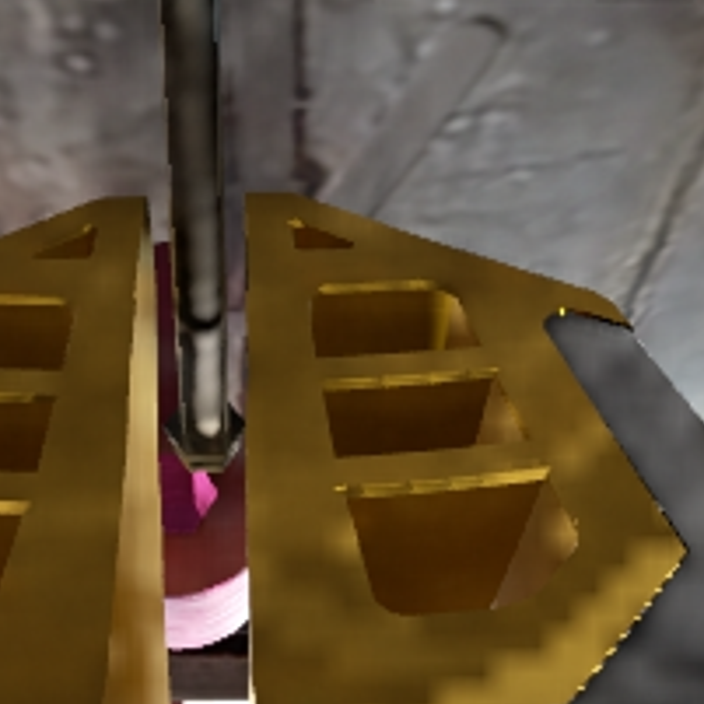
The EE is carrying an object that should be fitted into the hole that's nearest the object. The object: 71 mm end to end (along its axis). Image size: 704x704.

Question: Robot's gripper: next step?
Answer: Tilt the object's tail end 16° to the near side, pivoting on its leading end. Move the object 4.5 mm left and 1.4 mm to the near side. Then guide it straight in.
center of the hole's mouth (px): [168, 492]
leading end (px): [206, 450]
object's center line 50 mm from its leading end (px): [190, 65]
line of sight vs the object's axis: 37°
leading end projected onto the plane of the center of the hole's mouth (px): [206, 479]
